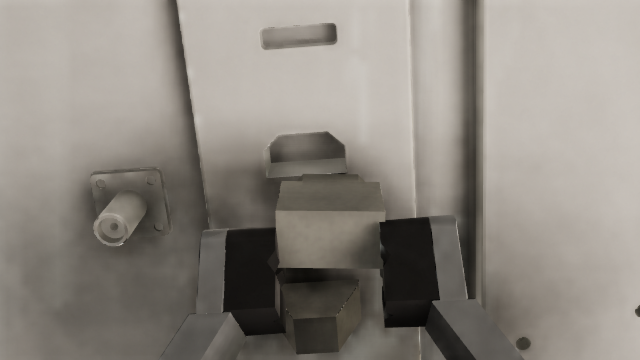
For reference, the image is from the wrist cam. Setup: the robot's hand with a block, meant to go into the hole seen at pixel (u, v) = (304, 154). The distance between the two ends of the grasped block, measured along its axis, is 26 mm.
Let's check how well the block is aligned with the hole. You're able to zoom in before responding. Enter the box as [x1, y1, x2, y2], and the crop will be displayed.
[230, 80, 460, 310]
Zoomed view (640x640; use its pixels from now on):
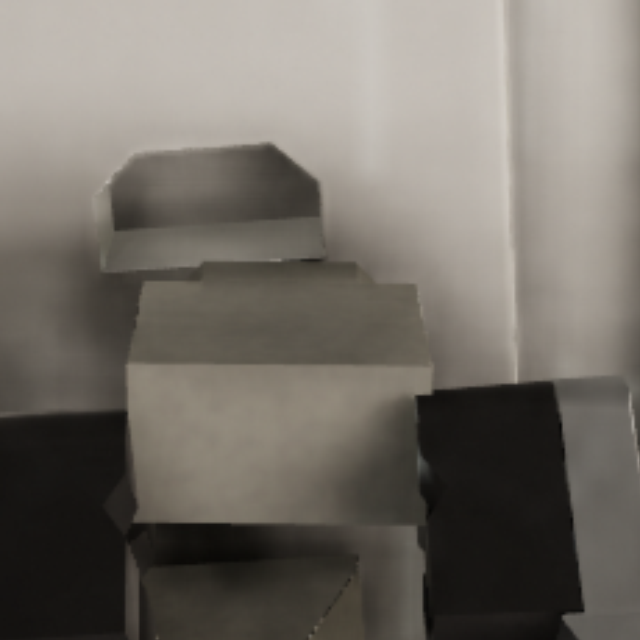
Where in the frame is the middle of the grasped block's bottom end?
(279, 307)
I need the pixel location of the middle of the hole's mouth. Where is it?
(208, 207)
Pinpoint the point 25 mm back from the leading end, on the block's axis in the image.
(278, 437)
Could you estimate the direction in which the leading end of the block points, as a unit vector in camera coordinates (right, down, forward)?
[0.02, -0.35, 0.94]
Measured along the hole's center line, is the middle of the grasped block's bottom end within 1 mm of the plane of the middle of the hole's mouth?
no
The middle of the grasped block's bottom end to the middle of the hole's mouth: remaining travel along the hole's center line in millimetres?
2.8 mm
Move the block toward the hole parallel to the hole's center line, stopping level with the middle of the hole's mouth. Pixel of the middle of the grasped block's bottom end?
(279, 295)
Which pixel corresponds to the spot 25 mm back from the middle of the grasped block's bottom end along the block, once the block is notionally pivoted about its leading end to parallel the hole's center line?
(279, 432)
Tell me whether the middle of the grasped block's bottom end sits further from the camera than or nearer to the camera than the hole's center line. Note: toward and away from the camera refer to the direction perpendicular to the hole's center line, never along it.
further
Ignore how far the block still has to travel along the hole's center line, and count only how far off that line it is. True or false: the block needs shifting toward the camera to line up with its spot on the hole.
True
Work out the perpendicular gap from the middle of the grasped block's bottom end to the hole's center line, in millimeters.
9.8 mm
